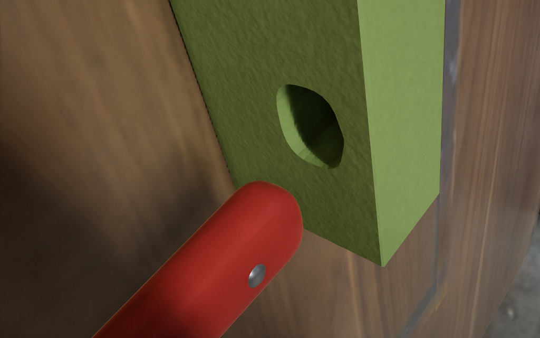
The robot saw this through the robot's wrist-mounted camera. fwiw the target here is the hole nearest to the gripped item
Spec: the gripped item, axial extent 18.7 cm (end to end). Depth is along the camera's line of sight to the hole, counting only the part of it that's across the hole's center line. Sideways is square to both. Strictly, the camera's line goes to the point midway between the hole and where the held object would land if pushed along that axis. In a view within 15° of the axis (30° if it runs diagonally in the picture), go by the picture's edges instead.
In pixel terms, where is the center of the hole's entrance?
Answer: (308, 128)
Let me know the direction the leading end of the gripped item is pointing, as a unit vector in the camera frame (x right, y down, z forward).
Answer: [0.62, -0.61, 0.50]
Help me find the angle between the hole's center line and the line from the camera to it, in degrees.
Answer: 54
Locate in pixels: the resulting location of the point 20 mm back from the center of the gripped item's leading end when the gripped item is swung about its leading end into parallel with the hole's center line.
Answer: (212, 276)
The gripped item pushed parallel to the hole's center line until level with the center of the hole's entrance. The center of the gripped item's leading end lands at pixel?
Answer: (330, 155)
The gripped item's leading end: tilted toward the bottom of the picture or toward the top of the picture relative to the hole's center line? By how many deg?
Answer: 1° up
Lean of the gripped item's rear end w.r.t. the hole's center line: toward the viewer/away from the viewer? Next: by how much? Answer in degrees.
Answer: 1° toward
